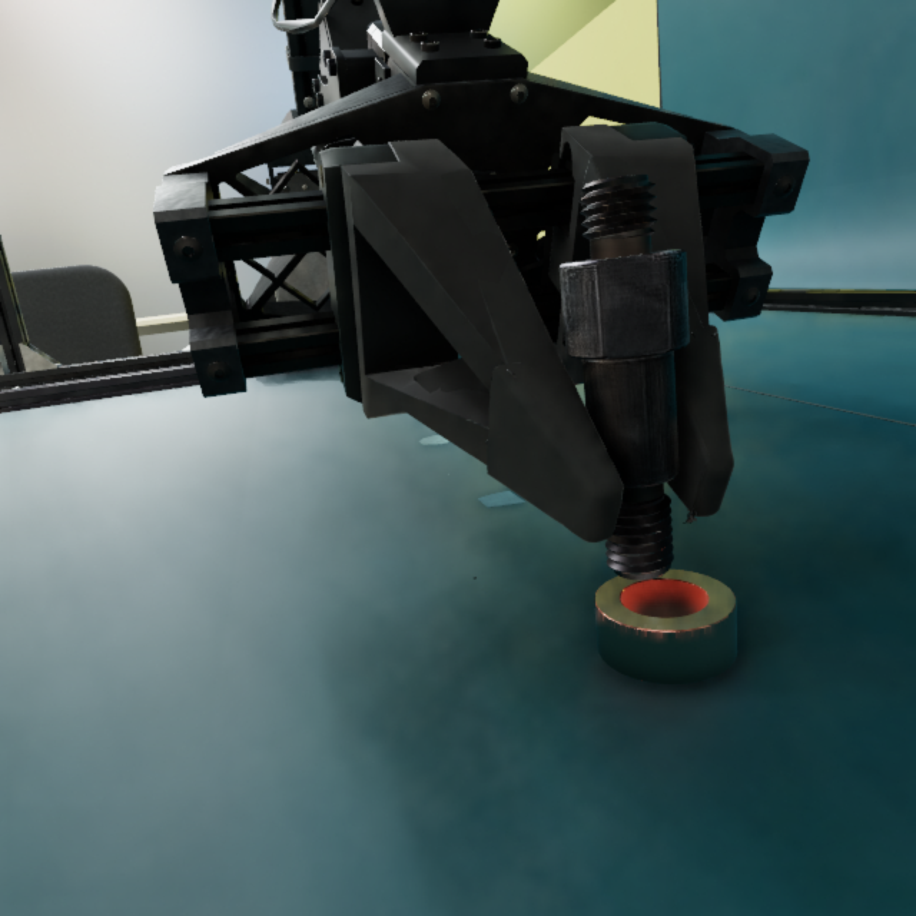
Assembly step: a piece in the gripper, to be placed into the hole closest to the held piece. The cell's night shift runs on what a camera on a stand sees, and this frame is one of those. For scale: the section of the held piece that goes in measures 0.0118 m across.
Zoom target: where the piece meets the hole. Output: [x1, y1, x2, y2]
[510, 320, 840, 650]
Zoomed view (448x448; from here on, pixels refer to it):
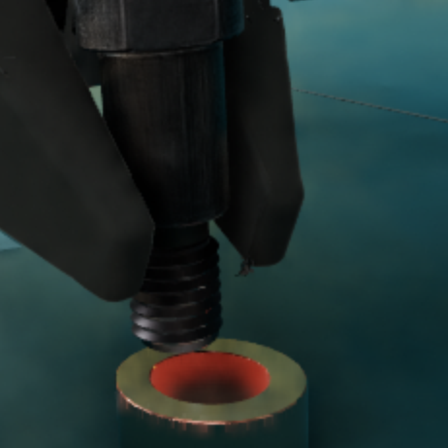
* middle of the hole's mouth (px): (208, 376)
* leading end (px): (175, 337)
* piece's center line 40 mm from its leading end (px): (156, 38)
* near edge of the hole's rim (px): (210, 404)
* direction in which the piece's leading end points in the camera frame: [0.12, 0.96, 0.26]
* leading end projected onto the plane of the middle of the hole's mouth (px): (177, 377)
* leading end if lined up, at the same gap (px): (206, 335)
